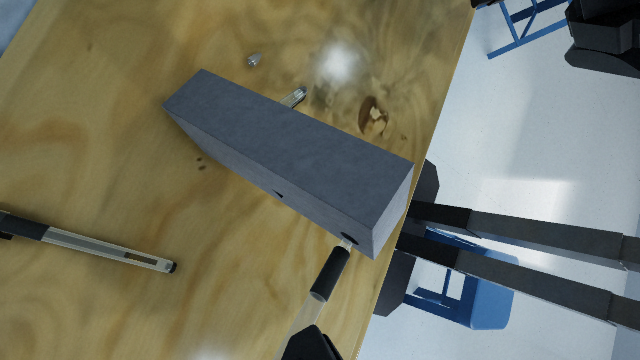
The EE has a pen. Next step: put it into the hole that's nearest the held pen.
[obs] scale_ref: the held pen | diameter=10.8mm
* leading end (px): (347, 241)
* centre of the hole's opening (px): (349, 238)
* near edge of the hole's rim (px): (350, 236)
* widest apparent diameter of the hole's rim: 22 px
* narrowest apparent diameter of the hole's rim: 4 px
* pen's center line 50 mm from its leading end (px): (305, 320)
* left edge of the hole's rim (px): (340, 232)
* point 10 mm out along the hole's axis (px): (339, 252)
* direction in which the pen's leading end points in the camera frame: [0.48, -0.66, 0.59]
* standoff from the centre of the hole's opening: 1.3 mm
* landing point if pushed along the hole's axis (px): (348, 240)
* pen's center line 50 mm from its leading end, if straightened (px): (297, 317)
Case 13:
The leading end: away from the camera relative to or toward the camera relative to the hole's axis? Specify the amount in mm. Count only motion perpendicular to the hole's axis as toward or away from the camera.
Unclear from this view: probably between 5.0 mm toward and 7.0 mm away. A closer look or another angle would help.
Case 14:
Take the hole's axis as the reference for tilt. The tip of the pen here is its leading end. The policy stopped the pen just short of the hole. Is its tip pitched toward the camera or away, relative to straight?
Its tip is pitched away from the camera.
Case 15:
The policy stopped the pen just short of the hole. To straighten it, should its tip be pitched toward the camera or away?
Its tip should be pitched toward the camera.
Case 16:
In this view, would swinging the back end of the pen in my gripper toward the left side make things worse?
No
